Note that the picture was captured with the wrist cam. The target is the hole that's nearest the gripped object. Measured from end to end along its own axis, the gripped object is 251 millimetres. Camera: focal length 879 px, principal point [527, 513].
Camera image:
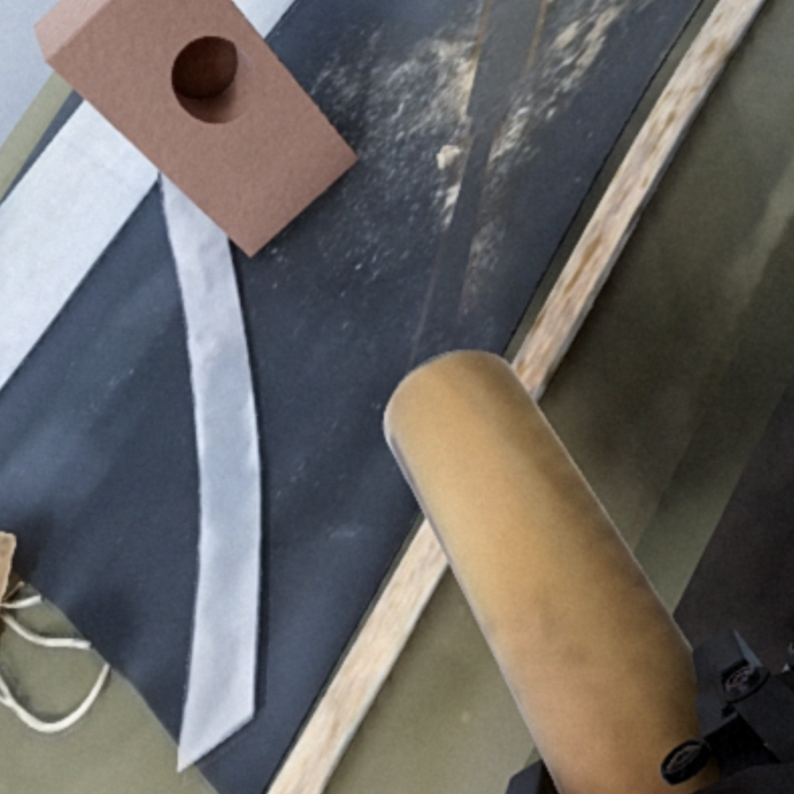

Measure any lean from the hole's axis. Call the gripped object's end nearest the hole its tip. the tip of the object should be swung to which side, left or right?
left
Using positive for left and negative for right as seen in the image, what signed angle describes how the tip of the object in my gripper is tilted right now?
-2.3°
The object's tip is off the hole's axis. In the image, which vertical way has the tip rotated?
Up
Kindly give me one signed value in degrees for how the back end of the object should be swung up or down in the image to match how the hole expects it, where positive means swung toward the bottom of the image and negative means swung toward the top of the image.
-8.2°
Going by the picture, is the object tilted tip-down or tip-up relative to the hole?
tip-up
